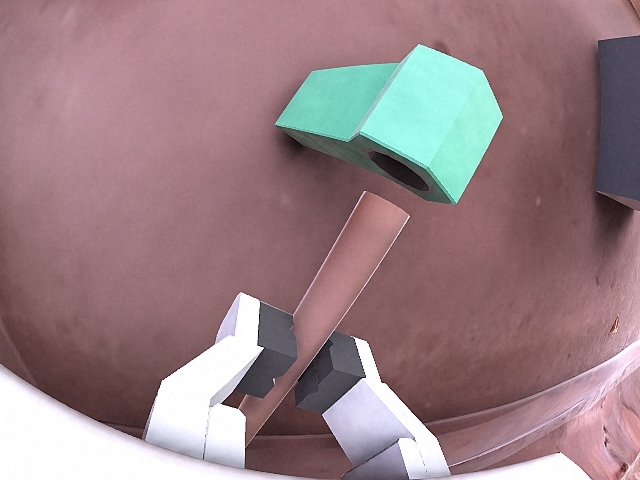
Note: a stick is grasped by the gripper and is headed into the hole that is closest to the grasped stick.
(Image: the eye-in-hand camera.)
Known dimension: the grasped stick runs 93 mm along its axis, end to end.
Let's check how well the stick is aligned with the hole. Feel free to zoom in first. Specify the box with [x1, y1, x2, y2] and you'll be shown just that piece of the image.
[250, 90, 530, 370]
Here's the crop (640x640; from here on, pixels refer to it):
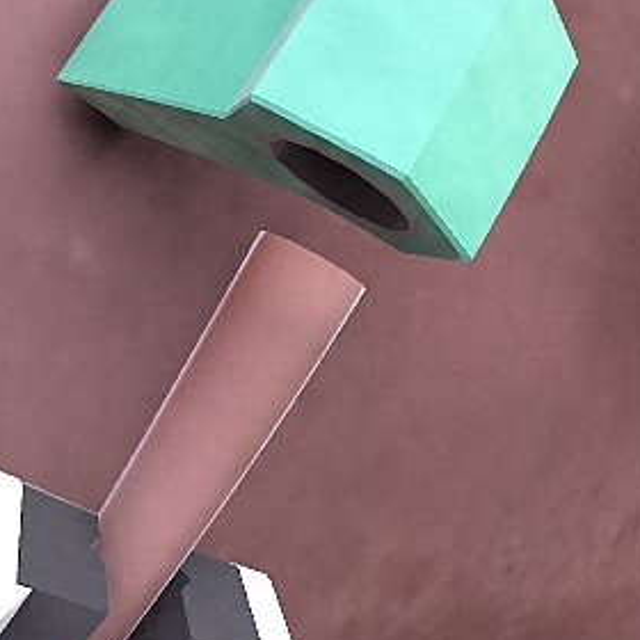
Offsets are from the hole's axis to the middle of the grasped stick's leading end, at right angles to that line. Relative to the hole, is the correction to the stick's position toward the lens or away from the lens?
Away from the lens
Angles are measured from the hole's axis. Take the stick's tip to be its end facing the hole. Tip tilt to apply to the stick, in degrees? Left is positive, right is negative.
-4°
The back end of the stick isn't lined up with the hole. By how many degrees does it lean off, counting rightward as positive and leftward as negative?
+4°
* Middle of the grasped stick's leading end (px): [312, 259]
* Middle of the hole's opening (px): [338, 186]
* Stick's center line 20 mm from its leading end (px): [215, 432]
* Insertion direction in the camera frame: [0.54, -0.84, -0.10]
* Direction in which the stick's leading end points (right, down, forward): [0.48, -0.87, -0.11]
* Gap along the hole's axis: 8 mm
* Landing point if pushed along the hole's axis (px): [356, 190]
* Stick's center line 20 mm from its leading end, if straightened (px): [204, 426]
